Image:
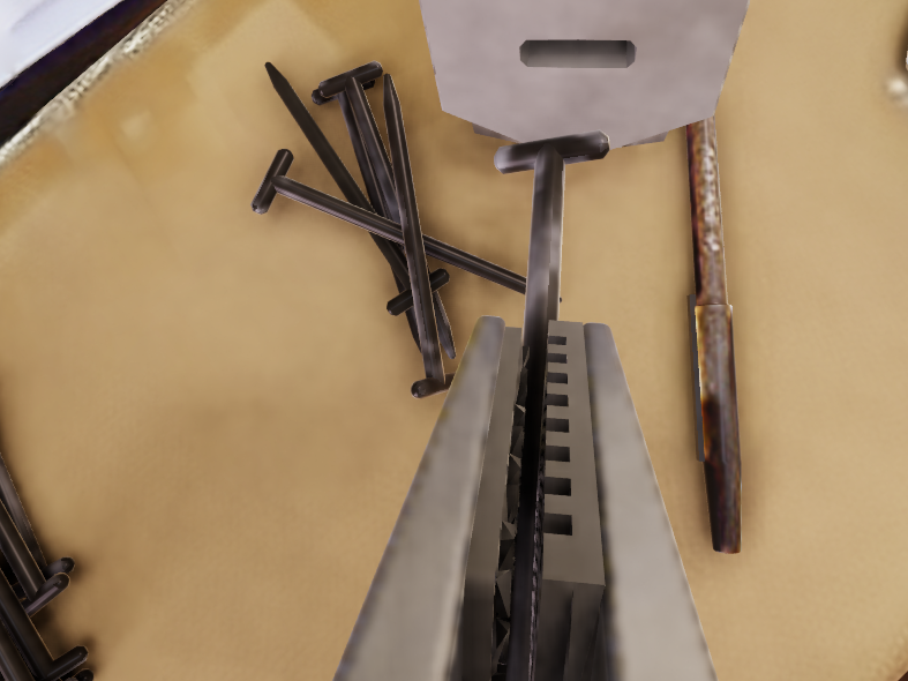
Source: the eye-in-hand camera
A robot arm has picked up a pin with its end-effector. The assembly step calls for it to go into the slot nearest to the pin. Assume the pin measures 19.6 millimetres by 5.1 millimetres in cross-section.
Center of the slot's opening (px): (577, 54)
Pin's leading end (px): (551, 141)
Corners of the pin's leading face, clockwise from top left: (492, 143), (606, 123), (611, 140), (501, 158)
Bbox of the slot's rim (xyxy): [519, 39, 636, 68]
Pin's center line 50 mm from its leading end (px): (534, 433)
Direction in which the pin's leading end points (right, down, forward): [0.09, -0.88, 0.46]
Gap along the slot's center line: 20.8 mm
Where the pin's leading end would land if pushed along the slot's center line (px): (557, 53)
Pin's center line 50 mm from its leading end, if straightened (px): (529, 433)
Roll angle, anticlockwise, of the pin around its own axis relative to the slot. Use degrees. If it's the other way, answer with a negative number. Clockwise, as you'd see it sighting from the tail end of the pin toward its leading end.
16
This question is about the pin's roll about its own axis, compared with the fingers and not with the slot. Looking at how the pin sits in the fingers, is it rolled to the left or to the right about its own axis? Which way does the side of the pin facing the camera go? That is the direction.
Left
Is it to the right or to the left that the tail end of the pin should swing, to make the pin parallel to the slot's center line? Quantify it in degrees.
Left, 1°
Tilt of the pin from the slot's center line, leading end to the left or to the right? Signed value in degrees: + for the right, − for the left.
-1
